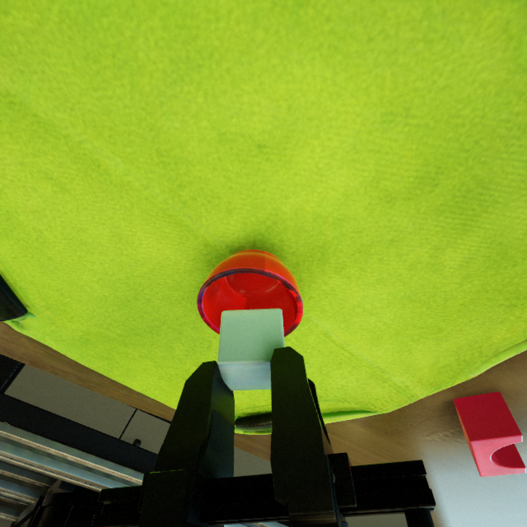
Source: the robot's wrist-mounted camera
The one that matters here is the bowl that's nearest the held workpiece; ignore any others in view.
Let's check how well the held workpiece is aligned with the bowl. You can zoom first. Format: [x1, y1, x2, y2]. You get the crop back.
[170, 230, 390, 450]
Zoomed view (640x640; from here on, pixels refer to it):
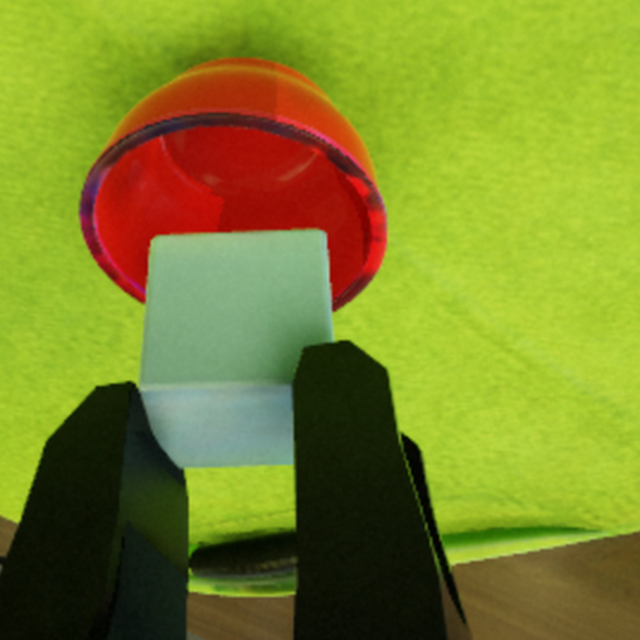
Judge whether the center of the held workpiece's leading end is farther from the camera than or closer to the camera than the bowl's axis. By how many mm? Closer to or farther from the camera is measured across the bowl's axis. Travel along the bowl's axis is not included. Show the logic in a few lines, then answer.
Leading end at (243, 276), bowl at (232, 234)
Gap along the axis ≈ 7.8 mm
Pushed straight in, it lands at (248, 237)
Its miss has a component of 0.7 px farther from the camera
Scale that way ≈ 4.55 px/mm
Offset = 0.7 / 4.55 = 0.2 mm
So: farther, 0.2 mm
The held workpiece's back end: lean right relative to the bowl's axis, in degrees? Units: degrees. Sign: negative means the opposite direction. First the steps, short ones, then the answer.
Leading end at (243, 276)
20 mm back along its center line: (242, 404)
If it were straight, that would be at (228, 393)
The difference has a component of 16.2 px right
At about 7.61 px/mm, that's 16.2 / 7.61 = 2.1 mm
Its back end leans asin(2.1 / 20) = 6° that way, so its leading end points left
So: 6
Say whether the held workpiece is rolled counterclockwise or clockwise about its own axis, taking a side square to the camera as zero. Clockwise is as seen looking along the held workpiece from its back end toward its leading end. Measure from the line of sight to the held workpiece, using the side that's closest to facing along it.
counterclockwise
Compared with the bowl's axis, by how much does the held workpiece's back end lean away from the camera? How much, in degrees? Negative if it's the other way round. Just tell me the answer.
7
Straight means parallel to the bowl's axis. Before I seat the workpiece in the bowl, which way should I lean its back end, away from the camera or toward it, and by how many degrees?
Toward the camera, by 7 degrees.
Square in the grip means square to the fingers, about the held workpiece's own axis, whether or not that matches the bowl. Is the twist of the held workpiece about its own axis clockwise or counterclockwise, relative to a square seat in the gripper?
clockwise
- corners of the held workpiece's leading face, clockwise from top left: (150, 232), (326, 225), (326, 315), (169, 321)
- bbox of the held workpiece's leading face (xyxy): [150, 225, 326, 321]
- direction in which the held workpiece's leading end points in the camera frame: [-0.02, -0.72, 0.69]
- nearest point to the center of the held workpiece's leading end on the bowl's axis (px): (226, 273)
